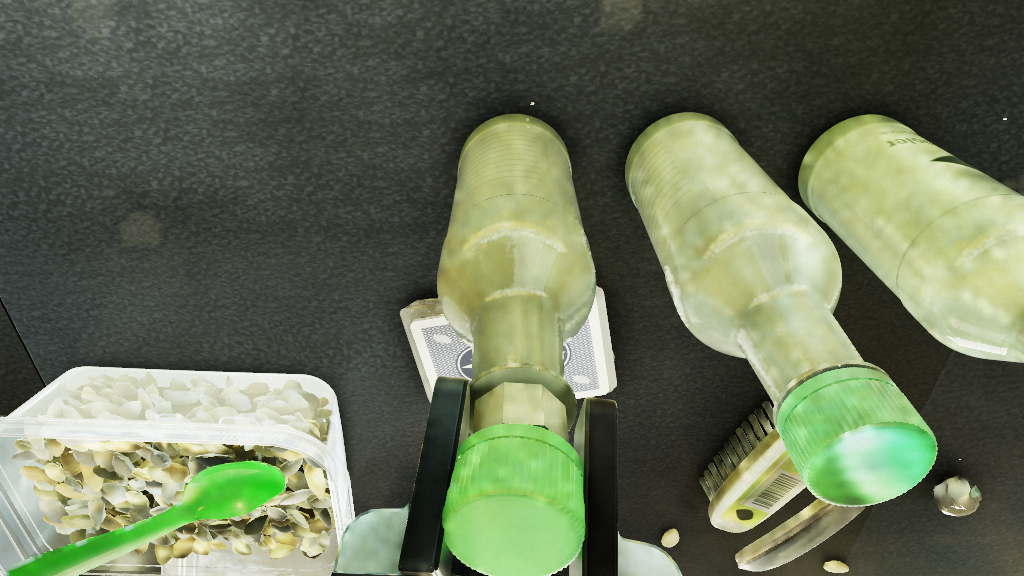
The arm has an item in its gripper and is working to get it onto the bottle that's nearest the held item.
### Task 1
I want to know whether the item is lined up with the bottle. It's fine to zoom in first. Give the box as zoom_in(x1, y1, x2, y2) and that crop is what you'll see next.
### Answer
zoom_in(440, 386, 630, 576)
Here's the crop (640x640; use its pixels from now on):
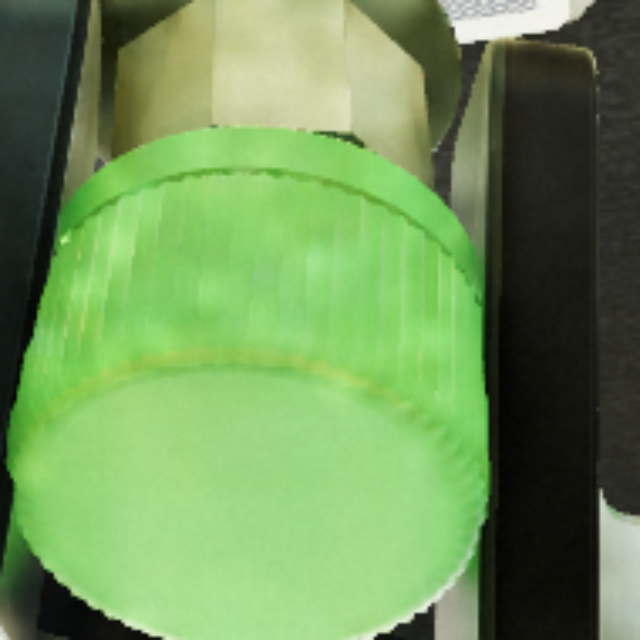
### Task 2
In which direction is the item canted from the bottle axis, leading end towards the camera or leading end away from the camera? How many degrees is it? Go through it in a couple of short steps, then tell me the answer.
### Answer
If it were straight, the item would be seen about 49° from end-on
It's seen about 47° from end-on
Its back end leans 49 - 47 = 2° towards the camera, so its leading end points away from the camera
Final answer: Away, 2°
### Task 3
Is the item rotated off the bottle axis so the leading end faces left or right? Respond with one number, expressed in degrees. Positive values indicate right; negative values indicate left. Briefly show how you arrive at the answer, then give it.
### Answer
Leading end at (262, 288)
10 mm back along its center line: (250, 426)
If it were straight, that would be at (264, 430)
The difference has a component of 14.6 px left
At about 18.07 px/mm, that's 14.6 / 18.07 = 0.8 mm
Its back end leans asin(0.8 / 10) = 5° that way, so its leading end points right
Final answer: 5
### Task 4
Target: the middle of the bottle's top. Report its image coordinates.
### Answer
(266, 246)
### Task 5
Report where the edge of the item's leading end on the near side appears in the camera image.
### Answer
(260, 123)
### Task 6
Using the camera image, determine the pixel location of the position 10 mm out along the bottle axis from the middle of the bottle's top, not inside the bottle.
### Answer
(268, 381)
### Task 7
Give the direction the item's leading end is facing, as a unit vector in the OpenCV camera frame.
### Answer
[0.08, -0.51, 0.86]
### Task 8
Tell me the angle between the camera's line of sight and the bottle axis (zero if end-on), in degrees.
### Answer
48°
